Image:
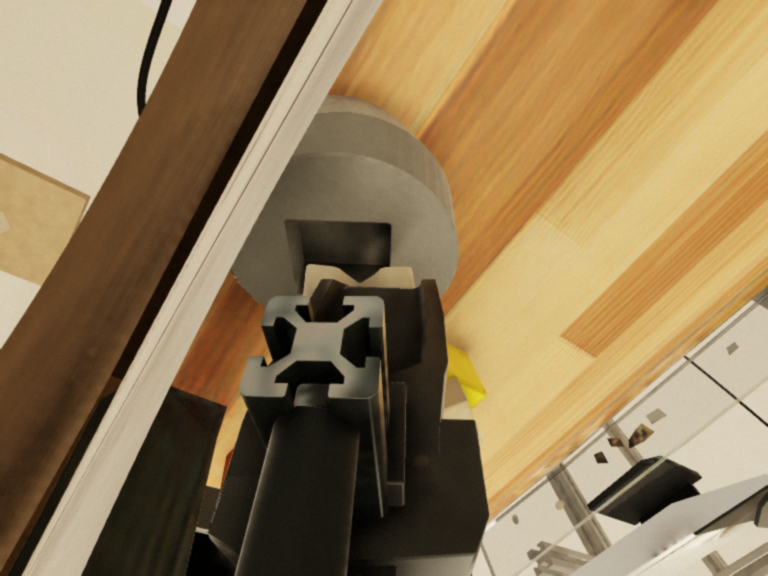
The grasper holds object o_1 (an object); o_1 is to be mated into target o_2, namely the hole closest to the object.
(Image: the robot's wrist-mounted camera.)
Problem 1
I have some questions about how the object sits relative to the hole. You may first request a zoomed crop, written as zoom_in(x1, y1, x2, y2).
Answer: zoom_in(210, 120, 520, 430)
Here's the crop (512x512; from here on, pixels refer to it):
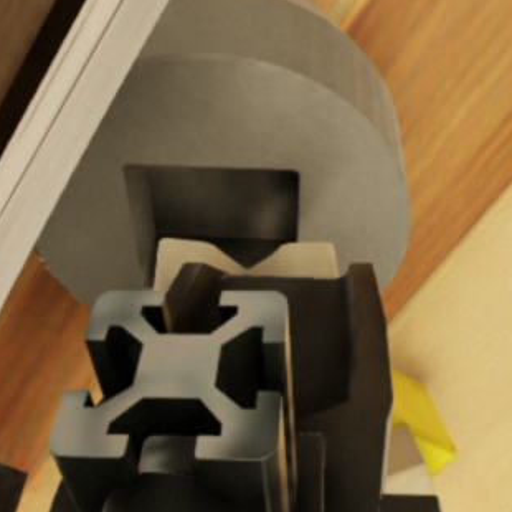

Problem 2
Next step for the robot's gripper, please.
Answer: Swing the object's rear end 5° left and 4° to the far side, pivoting on its leading end. Twist it 3° counterclockwise, as seen from its rear end. Move the object 5.9 mm left and 3.4 mm to the far side. Then slide it straight in.

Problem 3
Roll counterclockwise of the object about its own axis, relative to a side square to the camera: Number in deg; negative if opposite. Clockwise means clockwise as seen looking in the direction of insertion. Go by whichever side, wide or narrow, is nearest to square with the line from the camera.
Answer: -4
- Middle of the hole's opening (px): (216, 233)
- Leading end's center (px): (245, 301)
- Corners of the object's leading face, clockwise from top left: (158, 236), (336, 241), (317, 356), (164, 355)
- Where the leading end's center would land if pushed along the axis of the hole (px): (252, 222)
